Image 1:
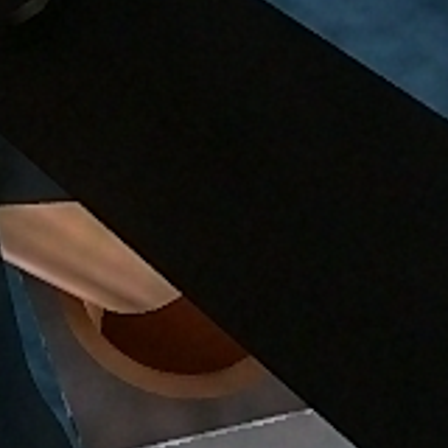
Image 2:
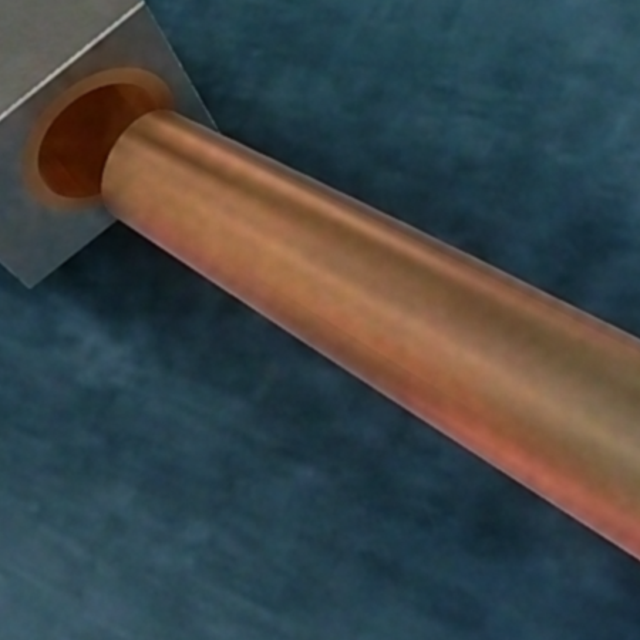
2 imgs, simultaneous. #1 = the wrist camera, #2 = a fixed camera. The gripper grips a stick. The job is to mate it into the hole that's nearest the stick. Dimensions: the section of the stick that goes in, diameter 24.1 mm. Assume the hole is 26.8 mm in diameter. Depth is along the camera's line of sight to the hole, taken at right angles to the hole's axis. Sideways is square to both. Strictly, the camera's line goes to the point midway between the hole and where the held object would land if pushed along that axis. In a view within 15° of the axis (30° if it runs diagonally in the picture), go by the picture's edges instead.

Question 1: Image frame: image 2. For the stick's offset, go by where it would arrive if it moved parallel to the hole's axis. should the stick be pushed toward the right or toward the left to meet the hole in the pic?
toward the left
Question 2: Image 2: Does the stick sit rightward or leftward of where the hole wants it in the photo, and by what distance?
Rightward, 3.7 mm
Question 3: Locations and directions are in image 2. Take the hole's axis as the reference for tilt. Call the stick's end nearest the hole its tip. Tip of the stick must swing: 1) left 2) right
2
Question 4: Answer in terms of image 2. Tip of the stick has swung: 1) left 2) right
1
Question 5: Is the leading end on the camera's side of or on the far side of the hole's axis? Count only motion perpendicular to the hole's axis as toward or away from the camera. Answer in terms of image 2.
Far side
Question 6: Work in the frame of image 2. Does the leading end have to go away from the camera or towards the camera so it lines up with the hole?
Towards
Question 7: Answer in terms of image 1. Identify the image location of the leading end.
[127, 235]
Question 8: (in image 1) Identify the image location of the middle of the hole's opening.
[176, 282]
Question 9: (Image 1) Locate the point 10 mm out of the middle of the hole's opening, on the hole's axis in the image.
[171, 262]
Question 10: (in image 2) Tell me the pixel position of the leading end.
[143, 164]
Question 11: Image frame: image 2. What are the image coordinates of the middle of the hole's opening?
[100, 142]
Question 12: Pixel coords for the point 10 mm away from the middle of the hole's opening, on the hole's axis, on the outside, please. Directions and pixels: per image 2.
[126, 173]
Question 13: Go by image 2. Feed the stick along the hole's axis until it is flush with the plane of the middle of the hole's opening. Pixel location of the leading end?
[130, 149]
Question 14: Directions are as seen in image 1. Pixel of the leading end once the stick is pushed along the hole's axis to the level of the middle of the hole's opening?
[130, 246]
